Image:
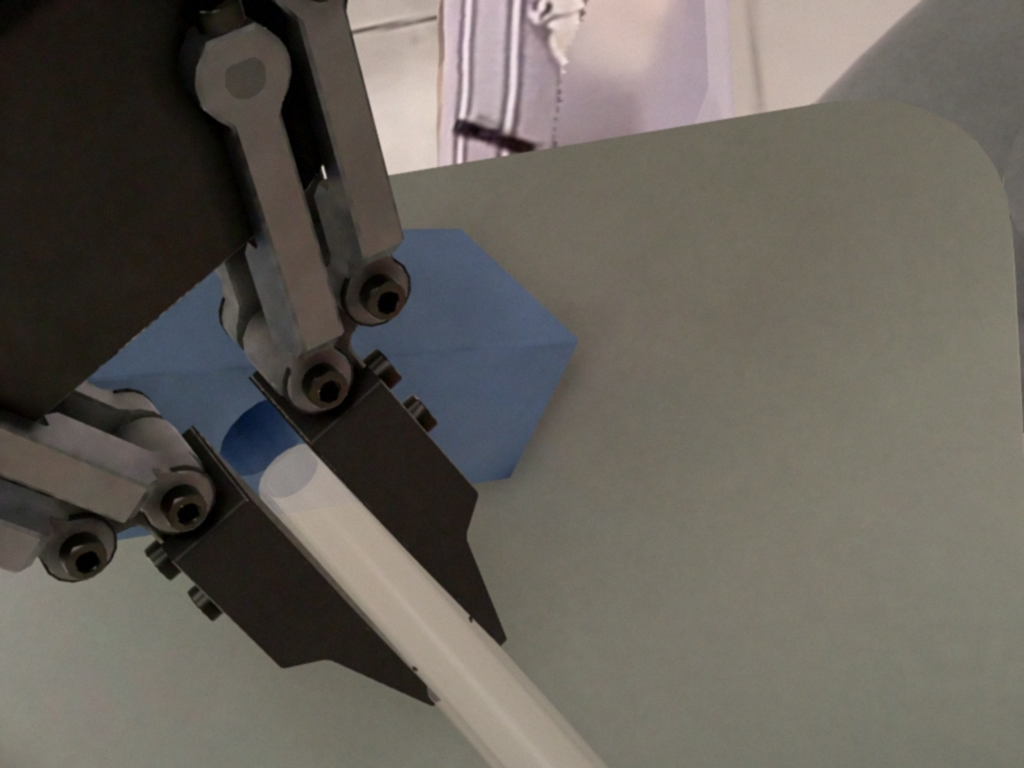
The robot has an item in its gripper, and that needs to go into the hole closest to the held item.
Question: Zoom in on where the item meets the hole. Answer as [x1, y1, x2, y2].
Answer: [50, 270, 530, 750]
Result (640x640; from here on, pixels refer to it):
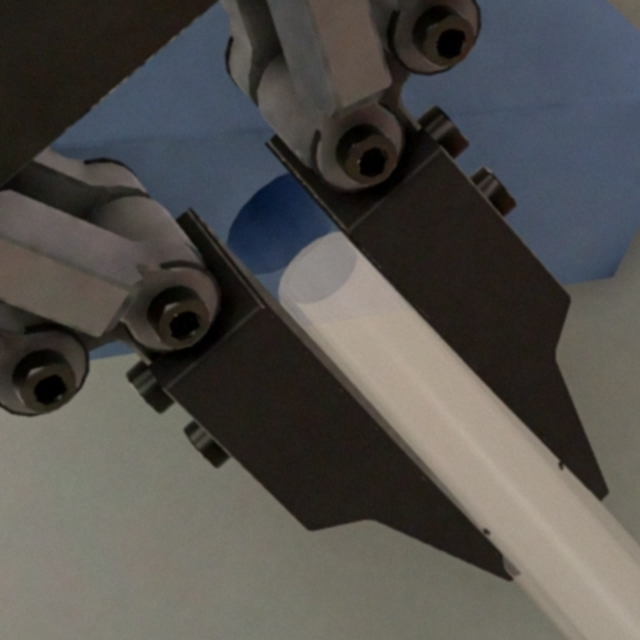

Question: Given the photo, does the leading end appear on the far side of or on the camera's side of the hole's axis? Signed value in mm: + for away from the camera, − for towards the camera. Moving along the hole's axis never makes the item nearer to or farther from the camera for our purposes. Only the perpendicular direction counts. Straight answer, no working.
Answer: -7

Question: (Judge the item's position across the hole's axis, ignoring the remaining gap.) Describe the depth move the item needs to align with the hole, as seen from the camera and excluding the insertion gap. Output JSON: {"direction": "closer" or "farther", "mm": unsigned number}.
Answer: {"direction": "farther", "mm": 7}

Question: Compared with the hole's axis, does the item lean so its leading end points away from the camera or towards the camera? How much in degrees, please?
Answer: 1° away

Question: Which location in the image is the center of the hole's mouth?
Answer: (285, 221)

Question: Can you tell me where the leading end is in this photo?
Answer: (323, 272)

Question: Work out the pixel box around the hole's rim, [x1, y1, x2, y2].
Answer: [226, 167, 342, 274]

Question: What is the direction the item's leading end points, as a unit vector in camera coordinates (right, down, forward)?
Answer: [-0.60, -0.59, 0.54]

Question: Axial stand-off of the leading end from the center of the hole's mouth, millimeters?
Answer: 15 mm

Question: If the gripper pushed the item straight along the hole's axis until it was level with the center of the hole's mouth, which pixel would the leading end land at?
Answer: (260, 198)

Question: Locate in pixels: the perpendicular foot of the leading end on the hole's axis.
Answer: (348, 294)

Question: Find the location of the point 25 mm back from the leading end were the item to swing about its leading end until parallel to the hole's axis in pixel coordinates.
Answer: (436, 405)
